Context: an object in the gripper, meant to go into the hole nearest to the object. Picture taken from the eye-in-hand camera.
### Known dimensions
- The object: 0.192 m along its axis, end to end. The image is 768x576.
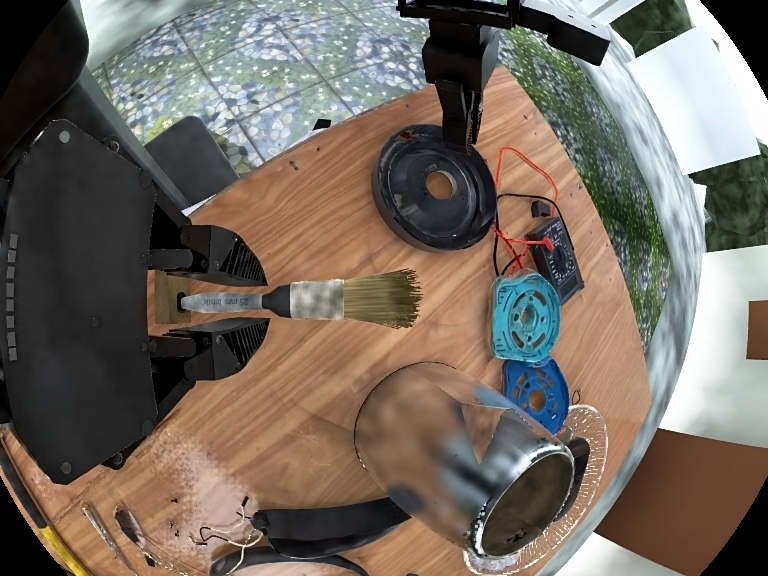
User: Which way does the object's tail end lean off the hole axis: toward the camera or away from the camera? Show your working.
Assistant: Leading end at (183, 303)
50 mm back along its center line: (220, 302)
If it were straight, that would be at (225, 301)
The difference has a component of 4.9 px toward the camera
At about 0.9 px/mm, that's 4.9 / 0.9 = 5.4 mm
Its tail end leans asin(5.4 / 50) = 6° that way, so its leading end points away from the camera
=> Toward
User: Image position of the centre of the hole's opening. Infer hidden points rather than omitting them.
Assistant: (181, 302)
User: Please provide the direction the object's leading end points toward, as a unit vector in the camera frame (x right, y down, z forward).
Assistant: [-0.95, 0.04, 0.31]
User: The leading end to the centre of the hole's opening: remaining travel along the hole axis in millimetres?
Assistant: 3.1 mm
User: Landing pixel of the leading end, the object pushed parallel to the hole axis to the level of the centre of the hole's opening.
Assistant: (181, 303)
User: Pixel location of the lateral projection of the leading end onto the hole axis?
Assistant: (183, 302)
